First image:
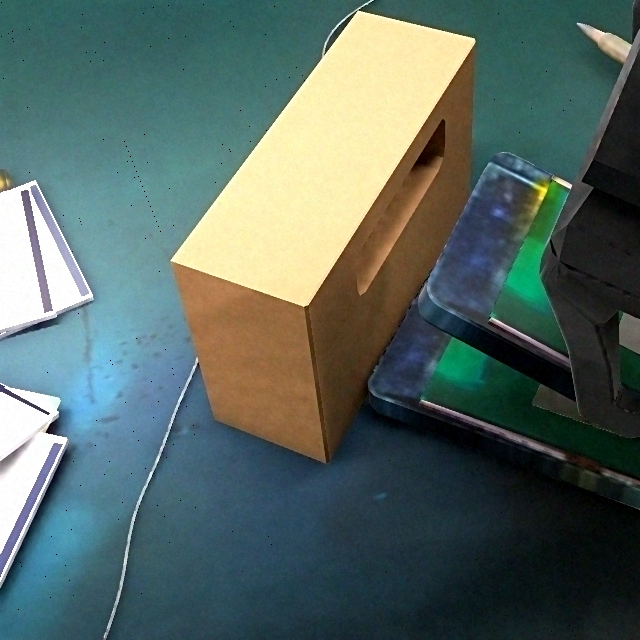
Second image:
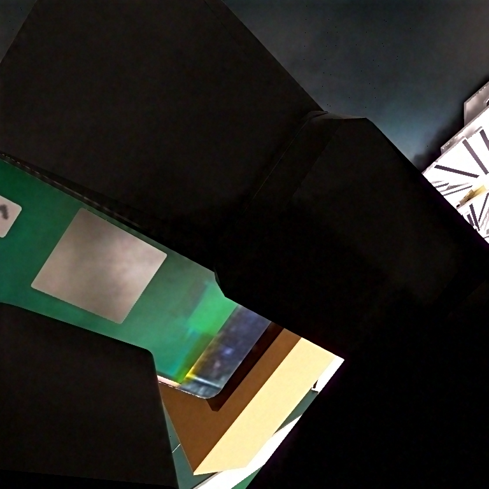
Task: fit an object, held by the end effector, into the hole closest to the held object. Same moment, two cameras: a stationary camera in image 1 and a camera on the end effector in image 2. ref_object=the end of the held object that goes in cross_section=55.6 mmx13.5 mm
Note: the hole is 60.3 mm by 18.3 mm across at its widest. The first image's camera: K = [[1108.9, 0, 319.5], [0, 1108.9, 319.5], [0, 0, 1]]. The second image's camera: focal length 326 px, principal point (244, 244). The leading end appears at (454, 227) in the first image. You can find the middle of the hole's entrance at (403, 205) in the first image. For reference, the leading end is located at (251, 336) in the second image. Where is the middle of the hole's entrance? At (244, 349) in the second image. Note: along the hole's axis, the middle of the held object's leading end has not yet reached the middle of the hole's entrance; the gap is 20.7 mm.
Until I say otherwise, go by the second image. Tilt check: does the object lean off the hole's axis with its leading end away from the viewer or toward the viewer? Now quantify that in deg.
18° toward
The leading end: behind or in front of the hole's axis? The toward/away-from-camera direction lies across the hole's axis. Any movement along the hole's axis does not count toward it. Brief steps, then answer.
The second image: leading end at (251, 336), hole at (244, 349)
The first image: leading end at (454, 227), hole at (403, 205)
Let g be the gap along the axis, d the offset away from the second image's camera, and s the offset downward in the second image
s ≈ -5.6 mm
In the second image it looks -1.1 mm out along the axis: 0.62 g + 0.78 d + 0.02 s = -1.1
In the first image it looks 14.3 mm out along the axis: 0.95 g + 0.29 d + 0.07 s = 14.3
Solving: g = 20.9 mm, d = -17.9 mm
So: in front
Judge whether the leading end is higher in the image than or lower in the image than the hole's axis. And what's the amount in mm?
5.6 mm higher
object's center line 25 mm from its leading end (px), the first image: (540, 273)
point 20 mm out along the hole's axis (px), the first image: (470, 225)
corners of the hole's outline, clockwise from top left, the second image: (273, 286), (298, 310), (214, 415), (197, 384)
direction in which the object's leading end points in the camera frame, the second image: [0.76, 0.50, 0.42]
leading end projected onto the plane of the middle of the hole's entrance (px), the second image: (279, 346)
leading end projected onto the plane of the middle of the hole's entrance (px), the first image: (381, 205)
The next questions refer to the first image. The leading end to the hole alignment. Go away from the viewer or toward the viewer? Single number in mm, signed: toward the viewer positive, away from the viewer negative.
-18.4
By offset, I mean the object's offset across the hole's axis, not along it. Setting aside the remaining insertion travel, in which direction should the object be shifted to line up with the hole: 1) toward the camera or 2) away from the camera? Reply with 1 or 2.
2
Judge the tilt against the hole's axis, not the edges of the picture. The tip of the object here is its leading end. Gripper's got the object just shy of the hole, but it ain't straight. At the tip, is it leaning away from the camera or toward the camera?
Toward
